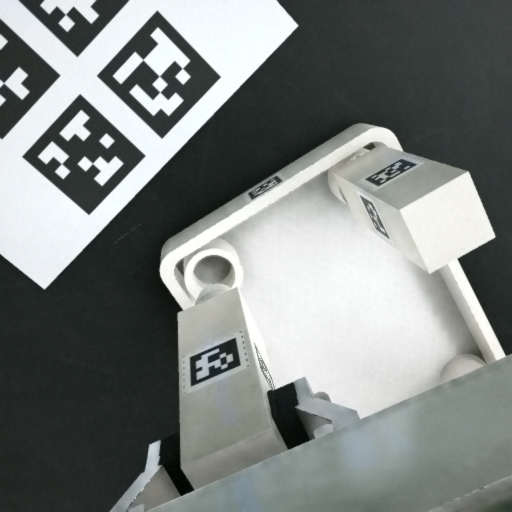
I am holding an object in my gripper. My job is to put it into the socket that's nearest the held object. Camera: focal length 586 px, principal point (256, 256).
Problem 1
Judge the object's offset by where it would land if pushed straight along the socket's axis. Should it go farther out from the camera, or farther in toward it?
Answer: Farther in toward the camera, 2.6 mm.

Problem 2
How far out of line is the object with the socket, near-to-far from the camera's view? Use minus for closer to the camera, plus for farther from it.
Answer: +2.6 mm

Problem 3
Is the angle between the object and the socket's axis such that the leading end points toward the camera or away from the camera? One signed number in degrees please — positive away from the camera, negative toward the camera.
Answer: -6

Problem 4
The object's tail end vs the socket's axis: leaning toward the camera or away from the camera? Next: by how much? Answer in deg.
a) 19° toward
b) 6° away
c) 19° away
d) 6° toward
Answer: b

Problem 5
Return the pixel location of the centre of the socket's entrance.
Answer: (213, 276)

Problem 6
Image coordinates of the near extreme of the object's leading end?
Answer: (213, 283)

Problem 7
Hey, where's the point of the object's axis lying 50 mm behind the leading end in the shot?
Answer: (225, 353)

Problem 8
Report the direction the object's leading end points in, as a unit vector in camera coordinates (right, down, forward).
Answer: [-0.13, -0.38, 0.92]

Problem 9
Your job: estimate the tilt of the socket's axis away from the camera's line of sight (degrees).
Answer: 19°

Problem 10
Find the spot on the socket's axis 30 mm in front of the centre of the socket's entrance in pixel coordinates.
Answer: (217, 294)

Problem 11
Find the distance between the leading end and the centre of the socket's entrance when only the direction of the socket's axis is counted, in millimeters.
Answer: 31.5 mm

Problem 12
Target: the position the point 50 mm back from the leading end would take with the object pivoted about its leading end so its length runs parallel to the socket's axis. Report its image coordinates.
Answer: (224, 342)

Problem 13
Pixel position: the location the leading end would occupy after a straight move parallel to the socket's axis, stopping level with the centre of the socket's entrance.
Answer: (213, 280)
